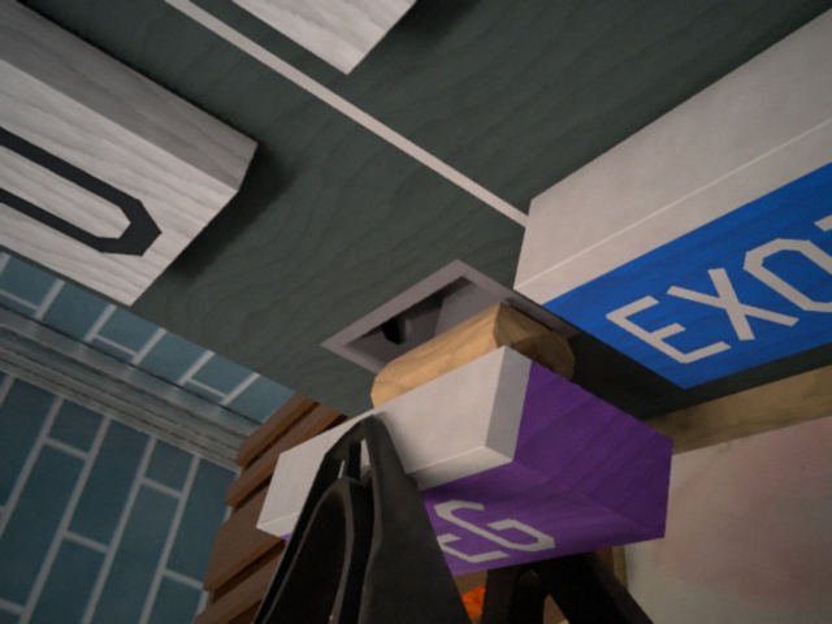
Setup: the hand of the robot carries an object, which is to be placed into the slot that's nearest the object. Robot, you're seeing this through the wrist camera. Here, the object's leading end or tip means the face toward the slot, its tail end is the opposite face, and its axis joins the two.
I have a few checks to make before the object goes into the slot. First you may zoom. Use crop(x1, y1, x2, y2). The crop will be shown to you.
crop(290, 164, 750, 624)
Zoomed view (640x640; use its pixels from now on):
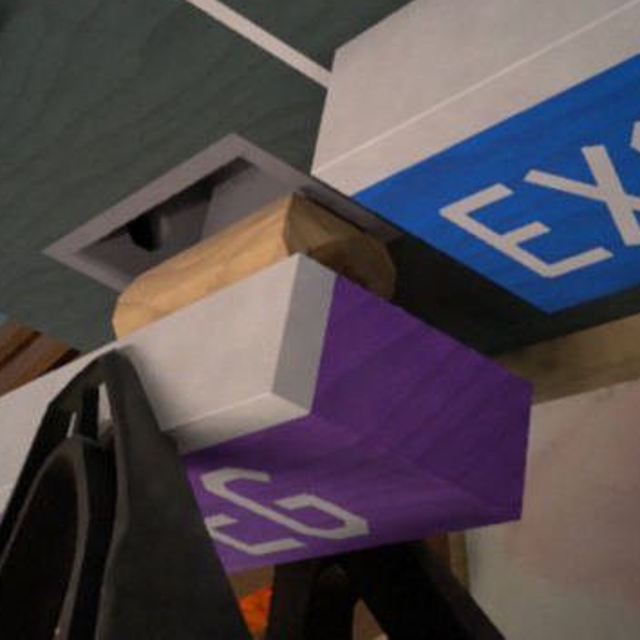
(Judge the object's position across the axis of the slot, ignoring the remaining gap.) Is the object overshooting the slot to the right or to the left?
right
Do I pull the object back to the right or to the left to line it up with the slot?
left
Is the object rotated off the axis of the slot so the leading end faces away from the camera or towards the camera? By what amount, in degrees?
Away, 1 deg
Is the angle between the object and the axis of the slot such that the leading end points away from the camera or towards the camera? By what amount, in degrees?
Away, 1 deg
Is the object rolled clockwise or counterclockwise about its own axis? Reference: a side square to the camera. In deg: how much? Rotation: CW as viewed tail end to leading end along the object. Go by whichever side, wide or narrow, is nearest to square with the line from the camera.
Clockwise, 31 deg
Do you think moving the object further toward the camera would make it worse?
Yes
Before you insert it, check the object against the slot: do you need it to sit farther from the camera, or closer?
Farther
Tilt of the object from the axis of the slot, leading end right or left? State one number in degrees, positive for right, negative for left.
0
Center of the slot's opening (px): (208, 243)
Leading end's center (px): (253, 261)
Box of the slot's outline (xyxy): [74, 158, 362, 310]
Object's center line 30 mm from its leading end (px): (207, 466)
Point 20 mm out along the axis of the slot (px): (176, 373)
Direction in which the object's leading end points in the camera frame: [0.22, -0.83, 0.51]
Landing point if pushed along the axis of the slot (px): (256, 247)
